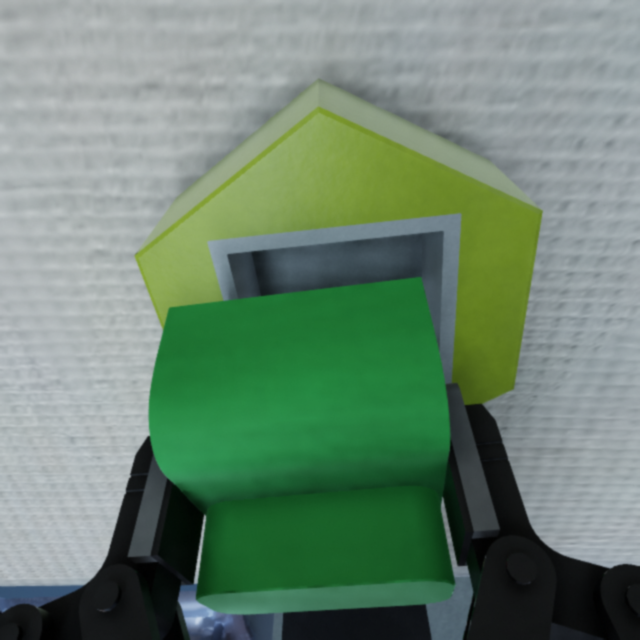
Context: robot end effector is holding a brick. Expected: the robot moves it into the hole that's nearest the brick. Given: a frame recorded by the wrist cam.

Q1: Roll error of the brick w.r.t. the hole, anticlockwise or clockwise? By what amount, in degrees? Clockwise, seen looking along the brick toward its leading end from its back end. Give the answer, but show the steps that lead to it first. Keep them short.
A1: Across its leading end, its midline runs from (209, 376) to (419, 354)
Matched to the hole, that would run from (208, 374) to (419, 356)
So it's rolled about 2° anticlockwise
Answer: Anticlockwise, 2 deg

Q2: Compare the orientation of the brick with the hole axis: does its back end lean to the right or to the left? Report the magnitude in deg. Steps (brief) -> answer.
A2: Leading end at (312, 365)
50 mm back along its center line: (315, 549)
If it were straight, that would be at (309, 524)
The difference has a component of 4.1 px to the right
At about 4.66 px/mm, that's 4.1 / 4.66 = 0.9 mm
Its back end leans asin(0.9 / 50) = 1° that way, so its leading end points to the left
Answer: Right, 1 deg

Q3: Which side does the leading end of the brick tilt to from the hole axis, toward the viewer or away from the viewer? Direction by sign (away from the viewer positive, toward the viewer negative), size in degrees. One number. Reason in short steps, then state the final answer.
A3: If it were straight, the brick would be seen about 40° from end-on
It's seen about 55° from end-on
Its back end leans 55 - 40 = 15° away from the viewer, so its leading end points toward the viewer
Answer: -15

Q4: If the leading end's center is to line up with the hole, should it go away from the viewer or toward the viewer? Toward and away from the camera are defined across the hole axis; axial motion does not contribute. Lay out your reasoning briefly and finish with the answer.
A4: Leading end at (312, 365), hole at (343, 330)
Gap along the axis ≈ 22.6 mm
Pushed straight in, it lands at (313, 321)
Its miss has a component of 9.4 px toward the viewer
Scale that way ≈ 2.42 px/mm
Offset = 9.4 / 2.42 = 3.9 mm
Answer: Away

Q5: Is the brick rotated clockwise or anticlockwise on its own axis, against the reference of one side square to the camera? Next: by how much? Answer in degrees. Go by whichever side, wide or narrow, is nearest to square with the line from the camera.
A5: Anticlockwise, 8 deg
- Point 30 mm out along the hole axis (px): (347, 392)
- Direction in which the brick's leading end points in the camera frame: [-0.03, -0.76, 0.65]
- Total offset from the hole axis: 10.8 mm
